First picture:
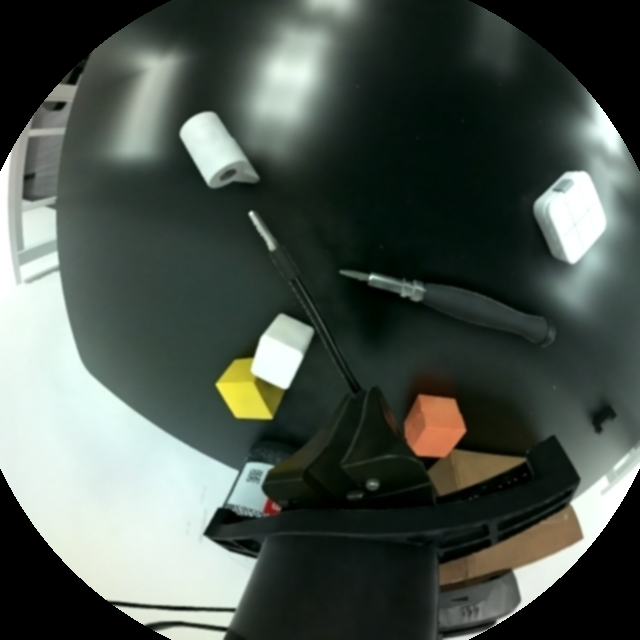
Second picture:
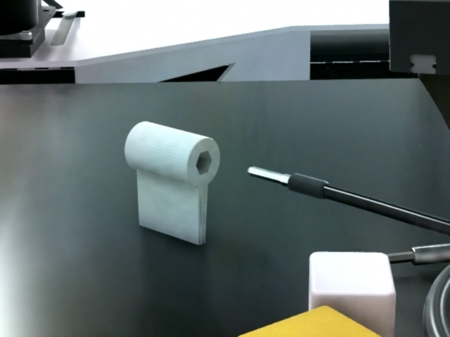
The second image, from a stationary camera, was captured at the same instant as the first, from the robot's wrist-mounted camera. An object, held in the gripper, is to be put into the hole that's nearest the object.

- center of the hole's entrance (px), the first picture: (228, 174)
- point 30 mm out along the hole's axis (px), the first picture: (259, 225)
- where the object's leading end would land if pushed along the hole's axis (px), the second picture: (205, 158)
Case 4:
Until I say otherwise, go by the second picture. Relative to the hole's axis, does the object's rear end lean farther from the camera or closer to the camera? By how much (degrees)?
0°
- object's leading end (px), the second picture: (249, 170)
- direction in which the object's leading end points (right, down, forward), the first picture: [-0.50, -0.81, -0.30]
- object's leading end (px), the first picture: (251, 212)
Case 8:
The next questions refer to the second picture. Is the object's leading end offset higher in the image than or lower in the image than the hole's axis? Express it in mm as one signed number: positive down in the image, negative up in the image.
-1.8
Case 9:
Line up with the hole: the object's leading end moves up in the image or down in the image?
down
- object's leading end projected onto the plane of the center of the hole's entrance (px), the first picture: (227, 173)
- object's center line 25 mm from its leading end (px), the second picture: (301, 184)
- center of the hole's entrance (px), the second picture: (203, 162)
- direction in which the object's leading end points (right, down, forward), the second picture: [-0.77, -0.21, 0.60]
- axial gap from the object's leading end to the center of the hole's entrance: 22.8 mm
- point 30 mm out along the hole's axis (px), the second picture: (262, 178)
